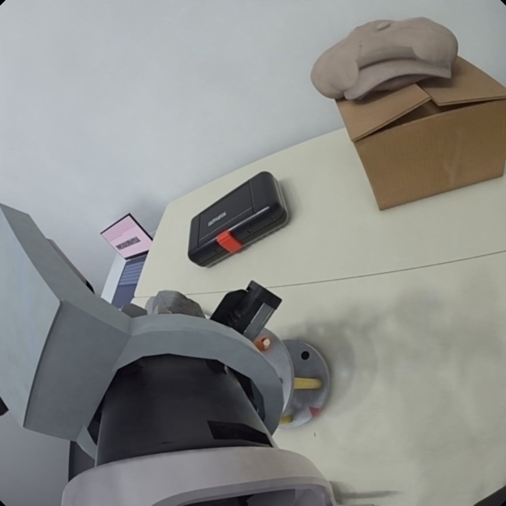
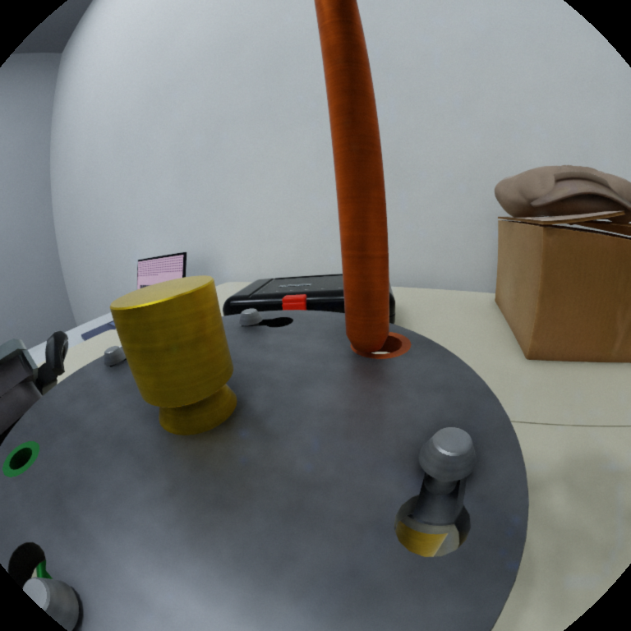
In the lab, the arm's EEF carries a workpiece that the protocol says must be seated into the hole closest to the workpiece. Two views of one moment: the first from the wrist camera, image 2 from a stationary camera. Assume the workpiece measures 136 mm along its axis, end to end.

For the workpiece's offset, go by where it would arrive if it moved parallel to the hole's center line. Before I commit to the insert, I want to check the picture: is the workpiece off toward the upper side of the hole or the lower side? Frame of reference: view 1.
It's off toward the lower side in the picture.

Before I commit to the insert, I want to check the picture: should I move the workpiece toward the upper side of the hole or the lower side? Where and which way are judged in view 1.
Move it toward the upper side in the picture.

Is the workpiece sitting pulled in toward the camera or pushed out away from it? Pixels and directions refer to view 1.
Pushed out away from the camera, 2 mm.
